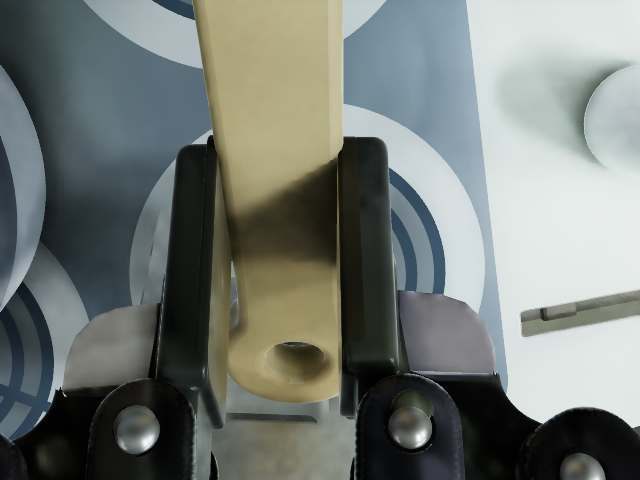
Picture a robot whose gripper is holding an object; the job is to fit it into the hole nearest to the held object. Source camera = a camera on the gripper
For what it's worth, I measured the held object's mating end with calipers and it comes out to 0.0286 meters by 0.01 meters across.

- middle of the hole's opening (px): (248, 389)
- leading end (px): (299, 387)
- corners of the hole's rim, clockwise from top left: (170, 357), (327, 364), (329, 423), (162, 417)
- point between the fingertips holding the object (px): (284, 179)
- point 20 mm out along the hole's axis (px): (252, 327)
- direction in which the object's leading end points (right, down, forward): [0.03, 0.72, 0.69]
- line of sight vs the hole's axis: 35°
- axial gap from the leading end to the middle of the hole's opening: 1 mm
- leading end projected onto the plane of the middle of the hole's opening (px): (298, 390)
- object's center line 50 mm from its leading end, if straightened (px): (325, 205)
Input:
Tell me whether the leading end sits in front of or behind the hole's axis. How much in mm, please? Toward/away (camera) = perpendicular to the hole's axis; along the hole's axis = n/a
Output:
behind, 1 mm
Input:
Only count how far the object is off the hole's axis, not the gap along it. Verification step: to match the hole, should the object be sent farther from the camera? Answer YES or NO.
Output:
NO
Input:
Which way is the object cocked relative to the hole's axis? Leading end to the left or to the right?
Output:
right
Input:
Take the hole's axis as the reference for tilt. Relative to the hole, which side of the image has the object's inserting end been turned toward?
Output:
Right
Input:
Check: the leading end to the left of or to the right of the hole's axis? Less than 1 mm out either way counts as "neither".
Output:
right
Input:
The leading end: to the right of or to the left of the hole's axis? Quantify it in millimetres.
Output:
right, 10 mm
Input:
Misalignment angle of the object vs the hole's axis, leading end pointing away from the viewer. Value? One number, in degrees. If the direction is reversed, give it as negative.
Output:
1
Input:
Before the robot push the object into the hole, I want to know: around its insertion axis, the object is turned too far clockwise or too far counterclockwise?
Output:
Too far clockwise
